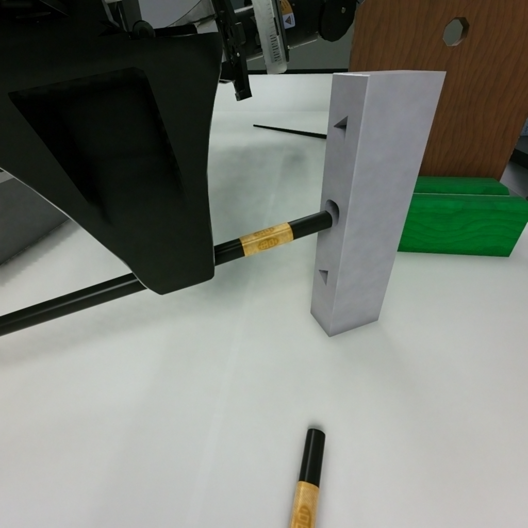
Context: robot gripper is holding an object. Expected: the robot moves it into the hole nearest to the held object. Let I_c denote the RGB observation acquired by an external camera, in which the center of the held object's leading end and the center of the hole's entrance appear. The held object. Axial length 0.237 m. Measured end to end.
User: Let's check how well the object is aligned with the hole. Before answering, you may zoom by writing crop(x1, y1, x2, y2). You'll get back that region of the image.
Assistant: crop(260, 170, 360, 270)
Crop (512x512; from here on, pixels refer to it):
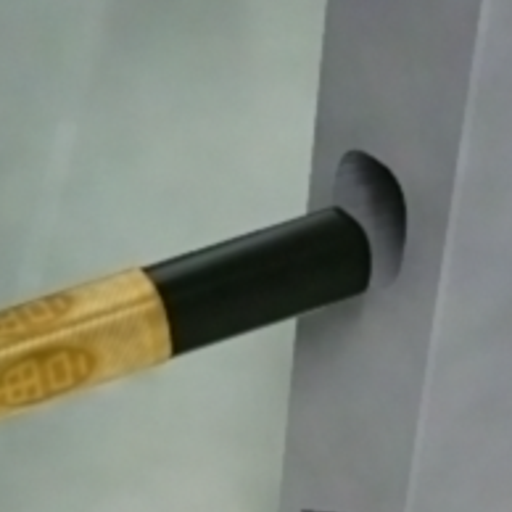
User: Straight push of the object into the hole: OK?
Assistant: Not yet. Swing the object's rear end 6° toward the top of the picture and 8° nearer to the camera, pivoting on its leading end. Shift the object 2.0 mm toward the top of the picture. Then guide it straight in.
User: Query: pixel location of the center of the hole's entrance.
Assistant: [367, 219]
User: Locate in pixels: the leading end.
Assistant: [356, 247]
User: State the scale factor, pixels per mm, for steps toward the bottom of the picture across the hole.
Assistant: 12.9
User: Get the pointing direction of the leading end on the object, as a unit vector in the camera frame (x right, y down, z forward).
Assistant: [0.94, -0.32, 0.15]
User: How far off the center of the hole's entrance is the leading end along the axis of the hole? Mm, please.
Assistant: 1.7 mm
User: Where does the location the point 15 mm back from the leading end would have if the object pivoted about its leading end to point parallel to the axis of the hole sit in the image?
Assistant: [184, 283]
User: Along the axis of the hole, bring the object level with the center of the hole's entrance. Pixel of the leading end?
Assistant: [374, 243]
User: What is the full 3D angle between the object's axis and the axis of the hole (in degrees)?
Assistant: 10°
